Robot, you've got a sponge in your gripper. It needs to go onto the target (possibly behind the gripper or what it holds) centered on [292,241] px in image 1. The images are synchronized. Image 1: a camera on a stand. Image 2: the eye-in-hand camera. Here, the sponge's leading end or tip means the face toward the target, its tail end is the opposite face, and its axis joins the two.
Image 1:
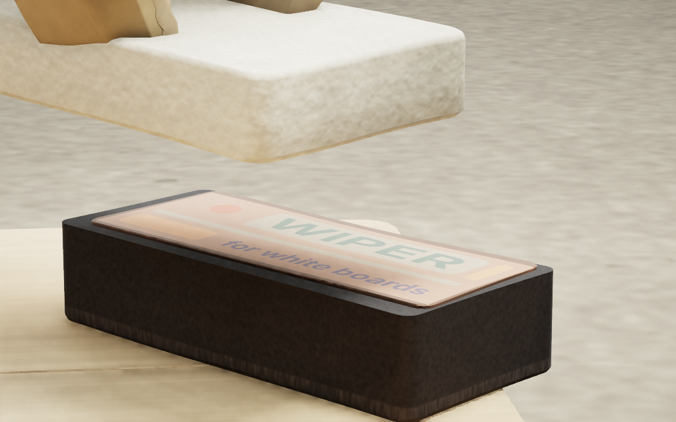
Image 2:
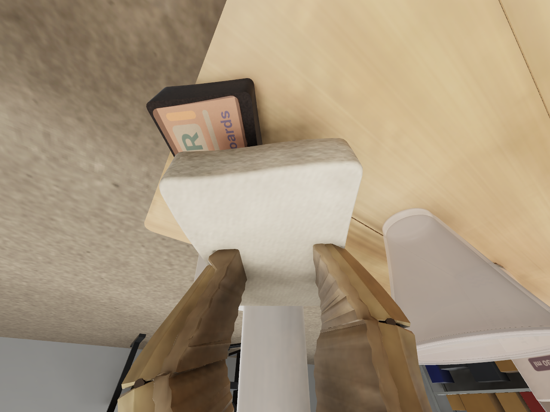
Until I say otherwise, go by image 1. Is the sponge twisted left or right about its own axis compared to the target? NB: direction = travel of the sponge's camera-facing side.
right
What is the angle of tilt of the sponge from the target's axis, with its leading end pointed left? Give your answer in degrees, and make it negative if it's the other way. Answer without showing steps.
1
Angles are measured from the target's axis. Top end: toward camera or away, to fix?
away
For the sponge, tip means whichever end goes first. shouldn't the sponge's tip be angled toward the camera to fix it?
yes
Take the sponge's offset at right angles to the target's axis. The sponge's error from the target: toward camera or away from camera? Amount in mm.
Toward camera, 24 mm.
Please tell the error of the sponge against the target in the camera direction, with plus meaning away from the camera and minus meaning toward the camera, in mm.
-24 mm
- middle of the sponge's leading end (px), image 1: [194, 94]
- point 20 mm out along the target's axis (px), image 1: [292, 167]
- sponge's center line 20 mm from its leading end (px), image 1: [194, 14]
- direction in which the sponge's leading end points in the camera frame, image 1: [-0.03, 0.96, 0.29]
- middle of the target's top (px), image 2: [227, 189]
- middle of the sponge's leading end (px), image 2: [272, 234]
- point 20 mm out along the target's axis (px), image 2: [222, 209]
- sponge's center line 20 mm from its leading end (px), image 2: [273, 264]
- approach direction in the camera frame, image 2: [-0.01, -0.72, 0.70]
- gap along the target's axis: 44 mm
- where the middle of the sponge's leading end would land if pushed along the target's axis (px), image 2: [272, 186]
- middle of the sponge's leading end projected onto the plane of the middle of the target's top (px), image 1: [196, 266]
